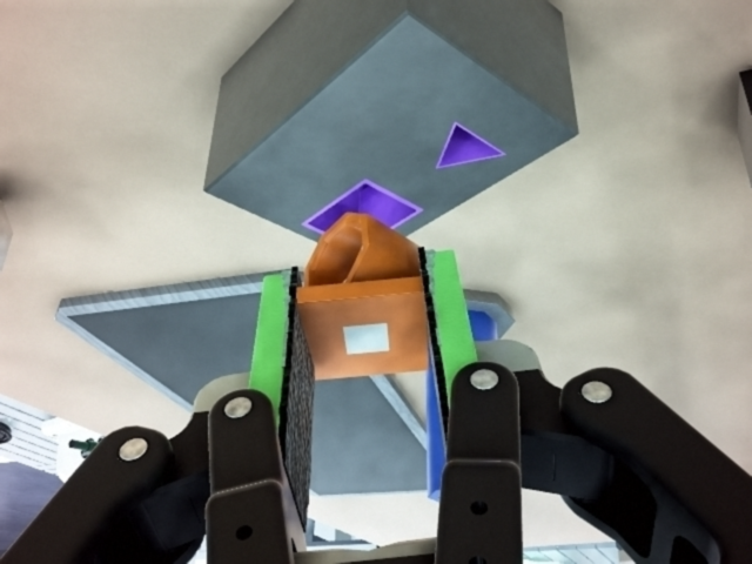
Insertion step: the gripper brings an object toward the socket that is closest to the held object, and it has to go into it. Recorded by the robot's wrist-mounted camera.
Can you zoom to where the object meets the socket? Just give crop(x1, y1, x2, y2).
crop(200, 30, 560, 390)
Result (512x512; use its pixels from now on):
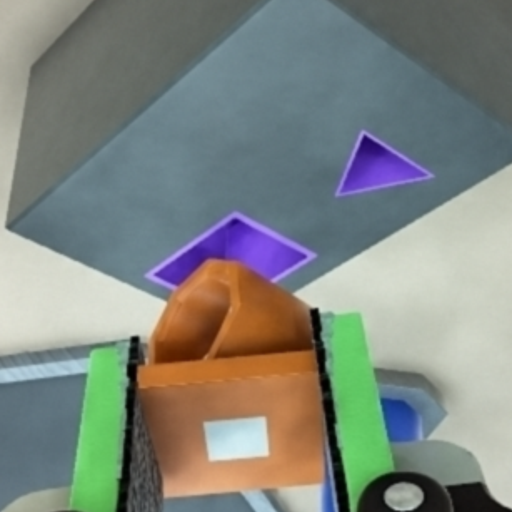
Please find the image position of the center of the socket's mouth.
(229, 265)
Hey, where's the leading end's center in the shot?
(228, 297)
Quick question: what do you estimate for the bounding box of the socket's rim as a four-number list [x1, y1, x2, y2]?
[152, 217, 308, 308]
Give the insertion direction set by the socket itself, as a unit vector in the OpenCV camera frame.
[0.02, -0.87, 0.49]
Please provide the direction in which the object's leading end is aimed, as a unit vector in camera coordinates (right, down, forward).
[-0.06, -0.72, 0.69]
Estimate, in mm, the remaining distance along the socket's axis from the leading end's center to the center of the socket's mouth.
12.9 mm
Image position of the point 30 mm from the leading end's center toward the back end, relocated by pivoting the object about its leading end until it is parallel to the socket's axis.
(222, 447)
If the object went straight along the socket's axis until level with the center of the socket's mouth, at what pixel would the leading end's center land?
(230, 240)
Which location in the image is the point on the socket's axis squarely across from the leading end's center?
(227, 322)
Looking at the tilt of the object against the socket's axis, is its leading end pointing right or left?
Left
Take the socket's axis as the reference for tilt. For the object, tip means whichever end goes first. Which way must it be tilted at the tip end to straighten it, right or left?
right
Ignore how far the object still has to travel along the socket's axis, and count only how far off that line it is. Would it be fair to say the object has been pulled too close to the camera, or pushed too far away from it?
pulled
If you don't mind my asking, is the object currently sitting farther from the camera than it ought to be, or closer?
closer
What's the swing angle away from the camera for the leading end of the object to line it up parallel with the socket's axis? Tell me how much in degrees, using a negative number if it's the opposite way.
-15
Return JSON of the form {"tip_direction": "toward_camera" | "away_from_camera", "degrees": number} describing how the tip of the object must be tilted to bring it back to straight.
{"tip_direction": "toward_camera", "degrees": 15}
